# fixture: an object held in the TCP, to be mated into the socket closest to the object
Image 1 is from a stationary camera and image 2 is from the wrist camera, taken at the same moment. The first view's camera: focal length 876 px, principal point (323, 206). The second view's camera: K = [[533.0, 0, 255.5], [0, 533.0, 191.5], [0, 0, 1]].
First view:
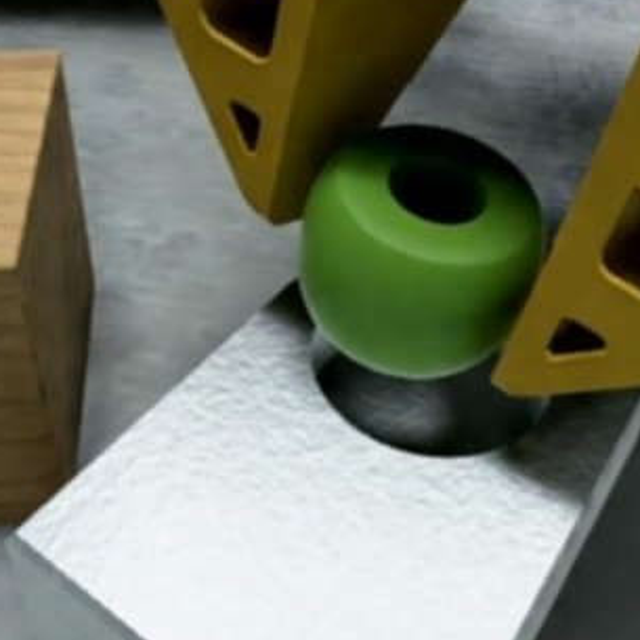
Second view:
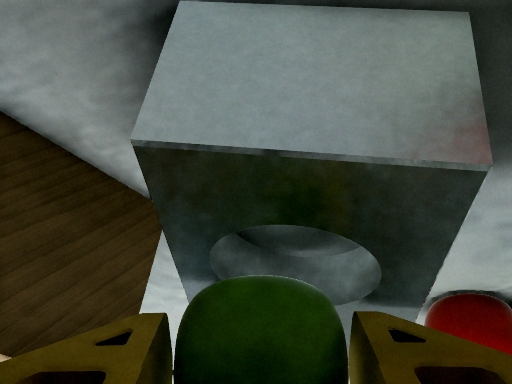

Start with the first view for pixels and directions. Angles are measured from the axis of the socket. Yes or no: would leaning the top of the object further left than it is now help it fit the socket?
yes
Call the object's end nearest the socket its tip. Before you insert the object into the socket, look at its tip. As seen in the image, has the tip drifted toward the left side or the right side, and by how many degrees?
The left side, 7 degrees
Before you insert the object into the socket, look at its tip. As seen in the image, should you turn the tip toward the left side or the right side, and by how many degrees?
The right side, 7 degrees
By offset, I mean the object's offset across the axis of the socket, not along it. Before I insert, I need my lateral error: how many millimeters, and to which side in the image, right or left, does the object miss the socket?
5.0 mm, left
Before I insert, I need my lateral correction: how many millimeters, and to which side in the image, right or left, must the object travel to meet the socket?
5.0 mm, right
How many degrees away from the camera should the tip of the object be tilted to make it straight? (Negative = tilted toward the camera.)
-4°
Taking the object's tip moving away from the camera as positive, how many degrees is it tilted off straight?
4°
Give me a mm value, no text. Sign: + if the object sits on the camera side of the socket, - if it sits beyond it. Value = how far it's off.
-1.7
